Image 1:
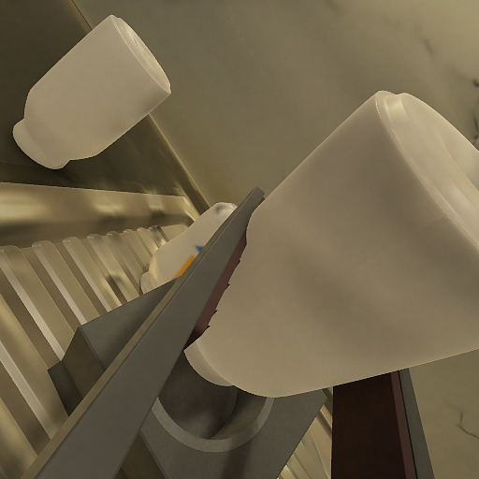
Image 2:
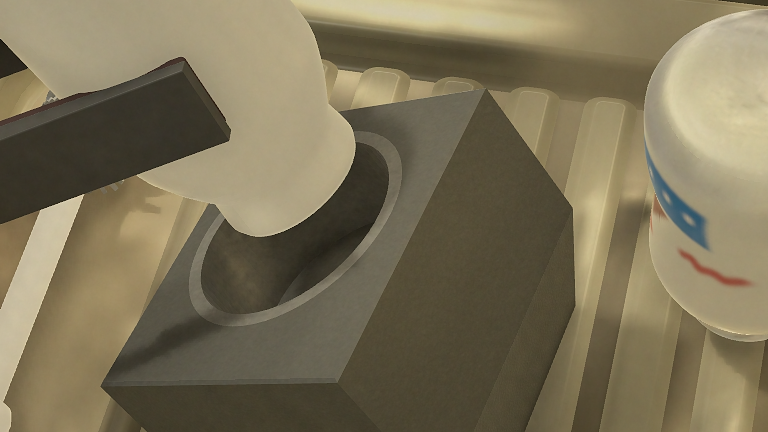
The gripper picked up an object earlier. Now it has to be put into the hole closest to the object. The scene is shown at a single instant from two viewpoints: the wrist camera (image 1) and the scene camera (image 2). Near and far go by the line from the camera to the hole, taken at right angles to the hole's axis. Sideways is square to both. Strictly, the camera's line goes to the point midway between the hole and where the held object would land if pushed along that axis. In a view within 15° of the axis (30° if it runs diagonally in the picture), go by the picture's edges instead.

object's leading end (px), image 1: (221, 337)
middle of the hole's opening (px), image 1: (215, 362)
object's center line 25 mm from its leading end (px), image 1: (256, 316)
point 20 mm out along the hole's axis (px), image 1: (241, 347)
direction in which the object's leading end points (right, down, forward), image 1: [-0.52, 0.51, 0.68]
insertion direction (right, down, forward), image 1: [-0.52, 0.53, 0.67]
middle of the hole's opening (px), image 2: (293, 225)
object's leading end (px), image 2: (294, 179)
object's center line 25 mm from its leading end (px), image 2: (231, 109)
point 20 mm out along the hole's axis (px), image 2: (244, 169)
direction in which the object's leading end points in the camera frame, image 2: [0.55, 0.64, 0.54]
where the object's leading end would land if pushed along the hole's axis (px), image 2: (314, 203)
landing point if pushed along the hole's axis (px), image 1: (212, 343)
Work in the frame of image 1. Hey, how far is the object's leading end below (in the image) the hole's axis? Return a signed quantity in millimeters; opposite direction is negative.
-7.2
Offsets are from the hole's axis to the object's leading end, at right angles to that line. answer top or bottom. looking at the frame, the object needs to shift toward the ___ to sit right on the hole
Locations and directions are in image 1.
bottom
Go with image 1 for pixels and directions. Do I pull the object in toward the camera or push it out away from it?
Pull it in toward the camera, 2.5 mm.
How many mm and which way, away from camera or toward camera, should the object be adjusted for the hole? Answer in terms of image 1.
2.5 mm toward the camera.
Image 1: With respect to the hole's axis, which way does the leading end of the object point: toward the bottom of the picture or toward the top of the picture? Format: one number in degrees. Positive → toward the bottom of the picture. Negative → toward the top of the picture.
-1
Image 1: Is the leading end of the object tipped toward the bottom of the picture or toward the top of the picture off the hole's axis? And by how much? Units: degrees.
up, 1°
